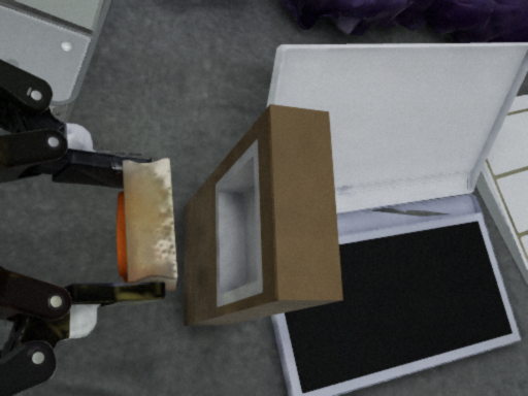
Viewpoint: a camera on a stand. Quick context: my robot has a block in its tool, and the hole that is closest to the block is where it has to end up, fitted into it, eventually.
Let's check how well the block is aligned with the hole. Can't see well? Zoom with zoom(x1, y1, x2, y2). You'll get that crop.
zoom(90, 100, 340, 350)
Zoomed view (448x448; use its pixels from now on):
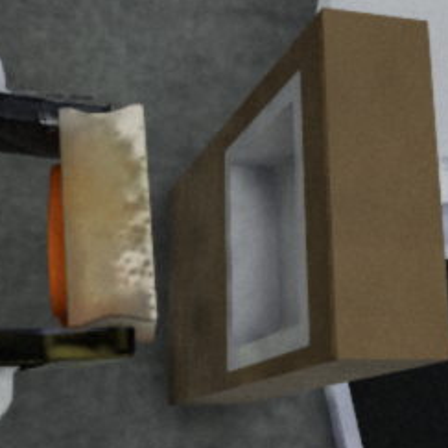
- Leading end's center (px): (148, 231)
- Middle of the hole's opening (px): (260, 233)
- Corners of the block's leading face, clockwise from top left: (143, 103), (157, 319), (153, 341), (142, 163)
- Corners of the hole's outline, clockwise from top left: (292, 99), (299, 323), (232, 350), (230, 164)
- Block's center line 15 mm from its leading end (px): (85, 236)
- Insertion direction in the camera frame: [0.94, 0.06, 0.34]
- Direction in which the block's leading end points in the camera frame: [0.98, -0.06, 0.19]
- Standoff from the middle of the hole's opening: 28.5 mm
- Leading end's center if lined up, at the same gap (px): (148, 228)
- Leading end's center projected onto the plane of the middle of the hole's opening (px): (261, 236)

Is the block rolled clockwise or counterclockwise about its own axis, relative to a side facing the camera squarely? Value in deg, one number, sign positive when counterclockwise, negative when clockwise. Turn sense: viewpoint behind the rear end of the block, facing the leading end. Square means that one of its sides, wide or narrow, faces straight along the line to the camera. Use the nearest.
11

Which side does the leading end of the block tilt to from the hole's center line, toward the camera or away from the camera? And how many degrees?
Toward, 9 degrees

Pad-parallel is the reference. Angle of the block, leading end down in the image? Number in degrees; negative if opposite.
0

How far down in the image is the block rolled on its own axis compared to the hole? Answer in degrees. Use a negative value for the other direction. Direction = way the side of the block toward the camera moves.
1

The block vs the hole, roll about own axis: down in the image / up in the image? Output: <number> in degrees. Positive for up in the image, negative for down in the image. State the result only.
-1

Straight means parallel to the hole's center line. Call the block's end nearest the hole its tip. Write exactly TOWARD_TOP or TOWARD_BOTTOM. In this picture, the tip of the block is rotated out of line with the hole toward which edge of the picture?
TOWARD_TOP
